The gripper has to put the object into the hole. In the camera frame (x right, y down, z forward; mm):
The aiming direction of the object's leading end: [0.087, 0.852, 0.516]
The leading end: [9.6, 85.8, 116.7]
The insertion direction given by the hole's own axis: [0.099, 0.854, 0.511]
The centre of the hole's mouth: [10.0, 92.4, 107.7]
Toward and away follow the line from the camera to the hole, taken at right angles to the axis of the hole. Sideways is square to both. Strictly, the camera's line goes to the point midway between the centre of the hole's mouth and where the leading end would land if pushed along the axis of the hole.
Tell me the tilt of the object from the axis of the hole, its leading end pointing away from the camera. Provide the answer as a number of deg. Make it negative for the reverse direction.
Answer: 0.3
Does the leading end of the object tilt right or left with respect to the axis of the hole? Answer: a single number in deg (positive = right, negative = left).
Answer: -0.7
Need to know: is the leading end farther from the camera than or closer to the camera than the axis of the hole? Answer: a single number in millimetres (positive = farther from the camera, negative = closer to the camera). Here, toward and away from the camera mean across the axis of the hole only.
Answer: 11
